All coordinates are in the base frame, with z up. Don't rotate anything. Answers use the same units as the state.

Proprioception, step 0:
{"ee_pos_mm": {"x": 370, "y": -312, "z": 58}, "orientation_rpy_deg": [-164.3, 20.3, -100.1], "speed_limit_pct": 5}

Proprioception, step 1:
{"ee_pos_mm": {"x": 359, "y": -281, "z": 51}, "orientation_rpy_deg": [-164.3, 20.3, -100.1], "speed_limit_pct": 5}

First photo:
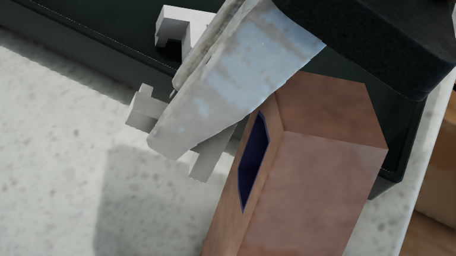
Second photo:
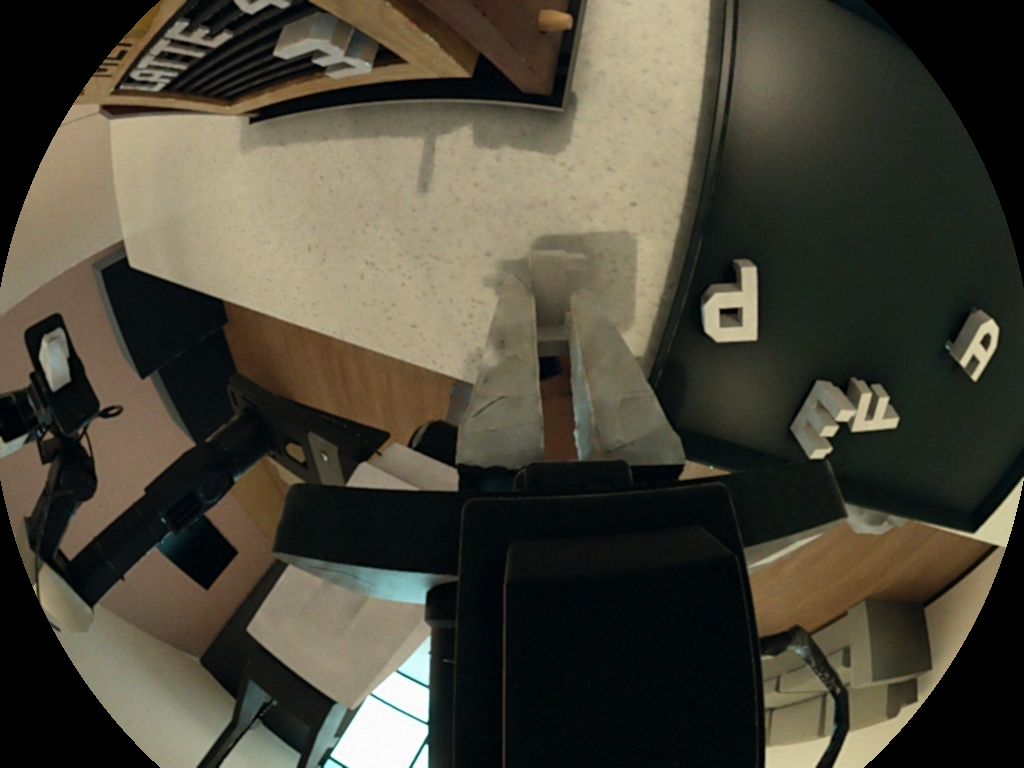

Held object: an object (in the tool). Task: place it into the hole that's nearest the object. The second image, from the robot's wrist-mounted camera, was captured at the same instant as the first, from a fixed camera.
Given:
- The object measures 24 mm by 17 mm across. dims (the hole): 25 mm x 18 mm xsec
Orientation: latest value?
[-164.3, 20.3, -100.1]
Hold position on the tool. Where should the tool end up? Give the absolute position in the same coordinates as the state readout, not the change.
{"x": 359, "y": -281, "z": 51}
